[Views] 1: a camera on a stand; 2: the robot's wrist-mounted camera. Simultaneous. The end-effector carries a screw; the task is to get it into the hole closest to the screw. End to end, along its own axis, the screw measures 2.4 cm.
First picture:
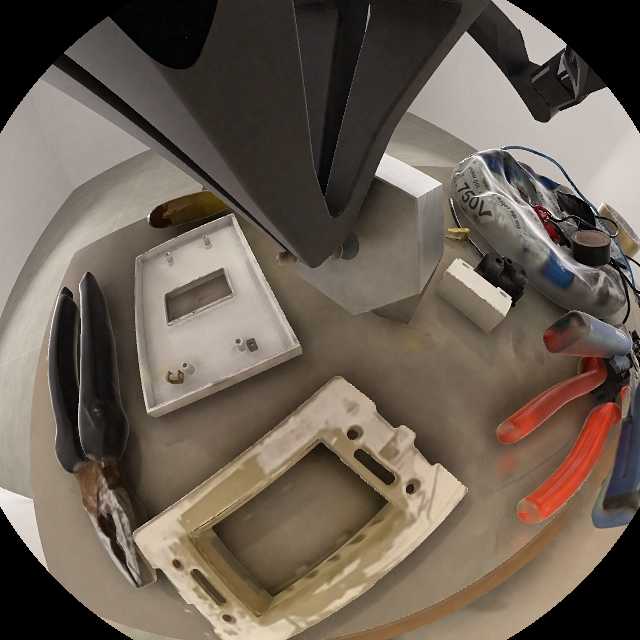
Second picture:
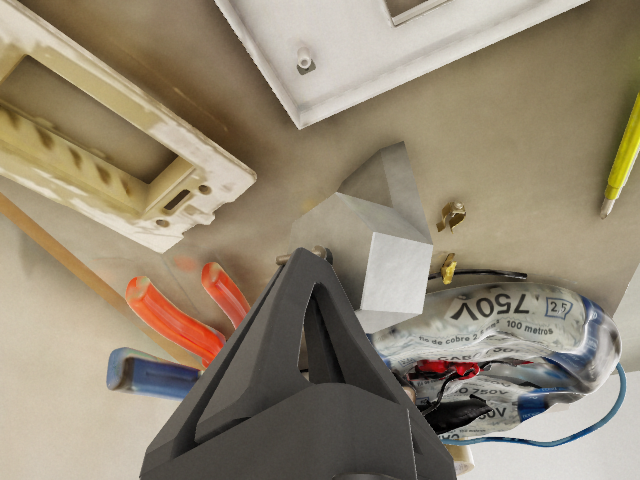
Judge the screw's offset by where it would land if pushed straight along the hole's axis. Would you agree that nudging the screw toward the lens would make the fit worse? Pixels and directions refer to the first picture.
No
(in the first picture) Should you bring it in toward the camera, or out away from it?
In toward the camera
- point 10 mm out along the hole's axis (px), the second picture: (302, 258)
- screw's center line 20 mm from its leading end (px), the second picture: (285, 259)
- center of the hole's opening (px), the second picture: (323, 261)
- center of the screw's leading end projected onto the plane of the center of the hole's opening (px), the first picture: (337, 248)
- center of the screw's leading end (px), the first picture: (334, 249)
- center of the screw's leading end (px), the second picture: (321, 253)
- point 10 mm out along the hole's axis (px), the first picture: (323, 256)
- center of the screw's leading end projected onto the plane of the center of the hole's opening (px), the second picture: (323, 253)
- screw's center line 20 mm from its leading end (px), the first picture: (291, 257)
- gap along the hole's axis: 1 mm
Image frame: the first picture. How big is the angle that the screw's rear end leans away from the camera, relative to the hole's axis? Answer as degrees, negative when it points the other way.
-12
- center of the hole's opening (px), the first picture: (343, 243)
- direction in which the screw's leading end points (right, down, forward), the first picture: [0.56, -0.31, 0.77]
